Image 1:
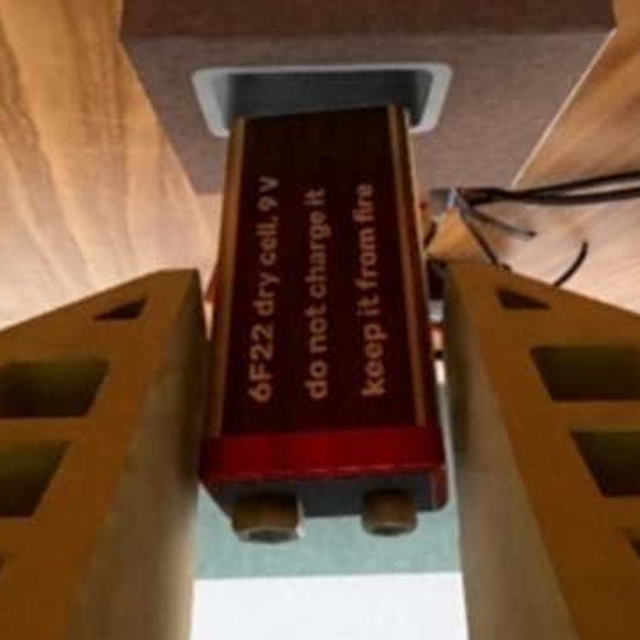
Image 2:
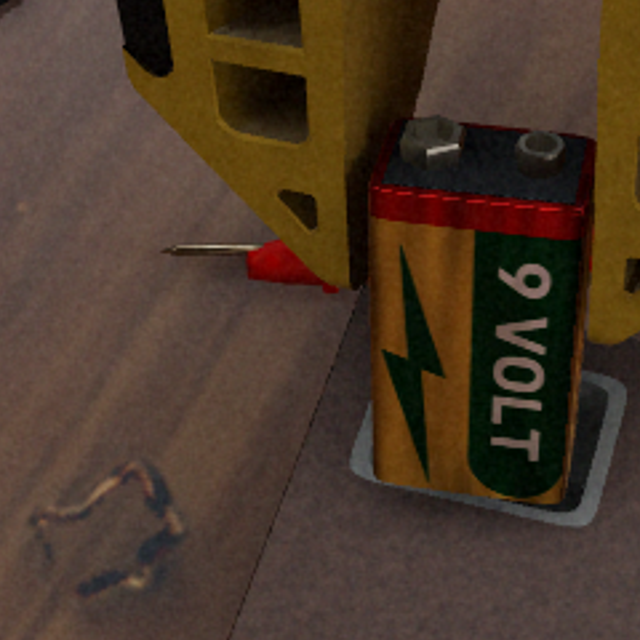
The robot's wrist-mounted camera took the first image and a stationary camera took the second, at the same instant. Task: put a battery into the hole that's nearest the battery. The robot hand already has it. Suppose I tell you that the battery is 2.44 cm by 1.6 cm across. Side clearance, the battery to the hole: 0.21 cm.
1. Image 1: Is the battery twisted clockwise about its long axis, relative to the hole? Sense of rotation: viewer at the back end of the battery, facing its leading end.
No

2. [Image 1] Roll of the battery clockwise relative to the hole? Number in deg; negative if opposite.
-7

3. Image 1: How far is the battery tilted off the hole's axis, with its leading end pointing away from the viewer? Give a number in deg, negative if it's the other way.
+17

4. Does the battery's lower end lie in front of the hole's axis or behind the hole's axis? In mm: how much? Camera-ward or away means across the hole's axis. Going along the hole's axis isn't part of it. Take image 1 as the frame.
Behind, 6 mm

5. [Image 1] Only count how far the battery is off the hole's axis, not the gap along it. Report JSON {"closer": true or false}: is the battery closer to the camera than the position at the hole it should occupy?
{"closer": false}

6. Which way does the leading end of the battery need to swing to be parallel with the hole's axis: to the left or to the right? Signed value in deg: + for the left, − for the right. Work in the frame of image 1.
+1

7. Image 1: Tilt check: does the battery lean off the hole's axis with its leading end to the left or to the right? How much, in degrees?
Right, 1°

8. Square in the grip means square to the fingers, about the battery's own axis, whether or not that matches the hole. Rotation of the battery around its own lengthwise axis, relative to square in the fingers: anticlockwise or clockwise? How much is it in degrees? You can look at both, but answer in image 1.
Anticlockwise, 7°
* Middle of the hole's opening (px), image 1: [322, 103]
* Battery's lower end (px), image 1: [323, 142]
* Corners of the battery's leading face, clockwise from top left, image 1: [225, 114], [406, 97], [412, 168], [249, 182]
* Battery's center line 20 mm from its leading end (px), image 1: [324, 271]
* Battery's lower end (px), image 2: [475, 454]
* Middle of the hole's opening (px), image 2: [489, 427]
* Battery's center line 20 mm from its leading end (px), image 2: [479, 334]
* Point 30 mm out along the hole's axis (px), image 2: [480, 297]
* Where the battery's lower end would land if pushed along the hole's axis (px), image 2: [476, 466]
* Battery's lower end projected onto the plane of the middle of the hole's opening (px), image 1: [322, 121]
